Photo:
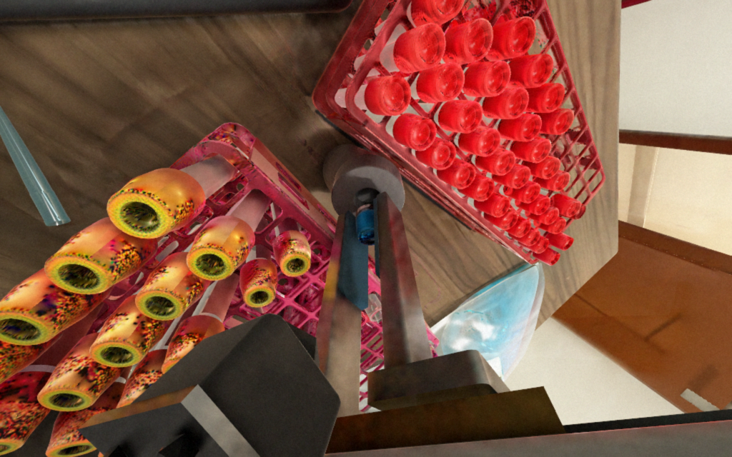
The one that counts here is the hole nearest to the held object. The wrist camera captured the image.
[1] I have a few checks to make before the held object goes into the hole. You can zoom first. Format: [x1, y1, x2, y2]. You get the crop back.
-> [310, 160, 410, 260]
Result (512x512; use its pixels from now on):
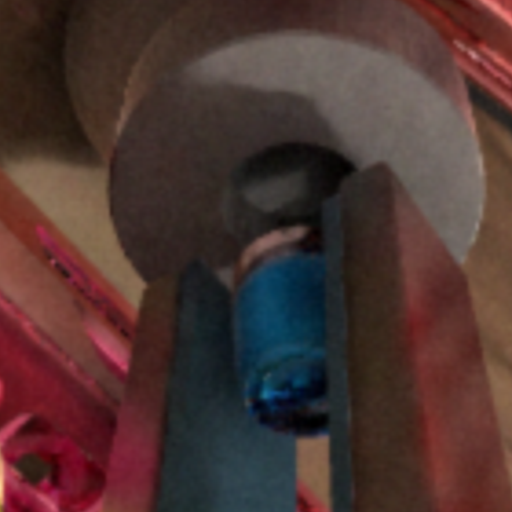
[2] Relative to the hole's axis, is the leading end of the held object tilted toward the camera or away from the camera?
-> Toward
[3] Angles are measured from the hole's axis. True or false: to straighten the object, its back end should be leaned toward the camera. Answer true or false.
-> true
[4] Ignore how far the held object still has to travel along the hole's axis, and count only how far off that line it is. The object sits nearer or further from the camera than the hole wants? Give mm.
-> Further, 1.9 mm.
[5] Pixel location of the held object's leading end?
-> (302, 279)
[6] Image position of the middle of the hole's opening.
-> (296, 206)
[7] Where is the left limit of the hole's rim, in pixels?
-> (221, 207)
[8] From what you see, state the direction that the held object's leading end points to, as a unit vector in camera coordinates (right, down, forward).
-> [-0.03, -0.69, 0.72]
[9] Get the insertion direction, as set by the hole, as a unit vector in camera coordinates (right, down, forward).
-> [0.00, -0.66, 0.75]
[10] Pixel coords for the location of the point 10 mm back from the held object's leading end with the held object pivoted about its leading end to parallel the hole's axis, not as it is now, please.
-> (303, 336)
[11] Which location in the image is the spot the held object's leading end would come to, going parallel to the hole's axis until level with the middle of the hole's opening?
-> (302, 219)
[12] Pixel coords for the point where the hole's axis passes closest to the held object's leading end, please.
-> (296, 267)
